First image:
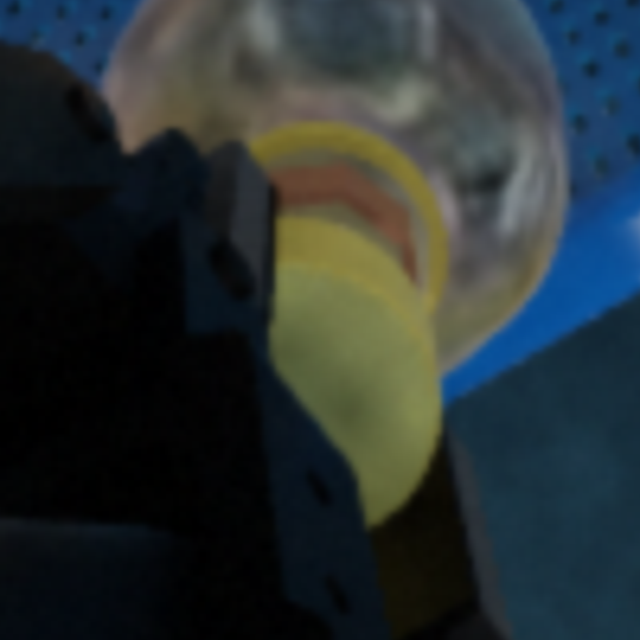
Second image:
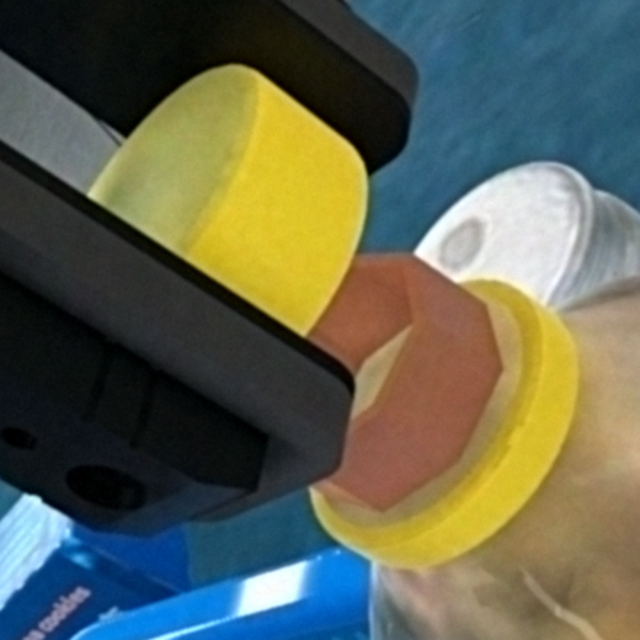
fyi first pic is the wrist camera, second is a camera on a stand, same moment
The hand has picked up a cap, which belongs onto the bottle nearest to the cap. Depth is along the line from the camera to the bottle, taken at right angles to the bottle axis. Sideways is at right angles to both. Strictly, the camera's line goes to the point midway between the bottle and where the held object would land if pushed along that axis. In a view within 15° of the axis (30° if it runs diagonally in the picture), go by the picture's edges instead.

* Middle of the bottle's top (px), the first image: (318, 290)
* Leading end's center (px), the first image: (294, 346)
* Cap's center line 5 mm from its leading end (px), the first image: (292, 368)
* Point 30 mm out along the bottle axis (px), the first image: (310, 412)
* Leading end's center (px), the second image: (253, 284)
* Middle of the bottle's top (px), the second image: (330, 356)
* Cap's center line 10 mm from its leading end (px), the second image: (168, 225)
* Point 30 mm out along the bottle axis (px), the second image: (77, 194)
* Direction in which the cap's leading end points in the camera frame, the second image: [0.81, 0.48, 0.34]
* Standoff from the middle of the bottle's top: 12.0 mm
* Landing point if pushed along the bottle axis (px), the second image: (350, 347)
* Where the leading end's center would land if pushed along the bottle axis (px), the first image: (298, 301)

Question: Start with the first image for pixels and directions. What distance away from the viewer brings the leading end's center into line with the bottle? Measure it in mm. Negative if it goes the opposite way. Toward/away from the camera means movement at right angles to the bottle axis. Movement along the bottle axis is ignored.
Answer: -1.6

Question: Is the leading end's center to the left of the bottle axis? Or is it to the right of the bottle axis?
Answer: Left

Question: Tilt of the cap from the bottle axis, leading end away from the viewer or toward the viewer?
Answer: Toward

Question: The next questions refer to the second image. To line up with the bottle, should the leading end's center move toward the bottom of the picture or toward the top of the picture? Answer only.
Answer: Down

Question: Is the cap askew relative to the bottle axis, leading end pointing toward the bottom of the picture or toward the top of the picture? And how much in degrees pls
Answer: 2 degrees down

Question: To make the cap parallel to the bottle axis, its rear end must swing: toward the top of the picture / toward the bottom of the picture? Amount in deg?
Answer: 2 degrees down
